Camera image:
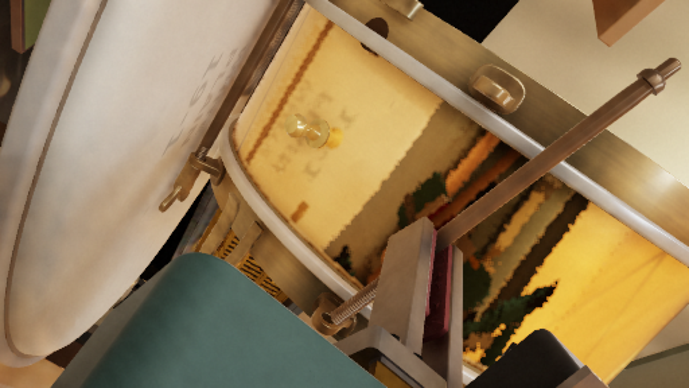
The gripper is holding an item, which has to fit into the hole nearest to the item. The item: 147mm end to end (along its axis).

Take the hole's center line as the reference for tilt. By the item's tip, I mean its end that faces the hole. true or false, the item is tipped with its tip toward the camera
false
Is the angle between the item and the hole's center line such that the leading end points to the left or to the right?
left
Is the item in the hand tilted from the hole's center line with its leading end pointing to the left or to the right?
left
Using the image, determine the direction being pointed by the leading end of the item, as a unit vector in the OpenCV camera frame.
[-0.72, 0.62, 0.33]
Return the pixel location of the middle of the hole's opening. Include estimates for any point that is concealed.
(328,317)
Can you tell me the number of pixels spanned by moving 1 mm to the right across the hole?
2.4
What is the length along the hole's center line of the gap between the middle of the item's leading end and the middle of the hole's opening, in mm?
6.2
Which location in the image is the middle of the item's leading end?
(334,319)
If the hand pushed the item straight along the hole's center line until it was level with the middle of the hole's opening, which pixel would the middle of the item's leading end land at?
(326,331)
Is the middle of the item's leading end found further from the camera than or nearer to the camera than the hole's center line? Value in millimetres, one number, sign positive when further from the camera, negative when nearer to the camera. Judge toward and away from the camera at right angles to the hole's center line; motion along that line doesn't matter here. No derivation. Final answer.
-9.7
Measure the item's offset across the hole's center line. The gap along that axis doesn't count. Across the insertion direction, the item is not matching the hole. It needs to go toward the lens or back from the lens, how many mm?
Back from the lens, 9.7 mm.
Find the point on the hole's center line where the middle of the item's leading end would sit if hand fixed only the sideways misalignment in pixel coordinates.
(336,307)
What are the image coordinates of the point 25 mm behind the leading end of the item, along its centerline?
(380,285)
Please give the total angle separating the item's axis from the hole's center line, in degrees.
15
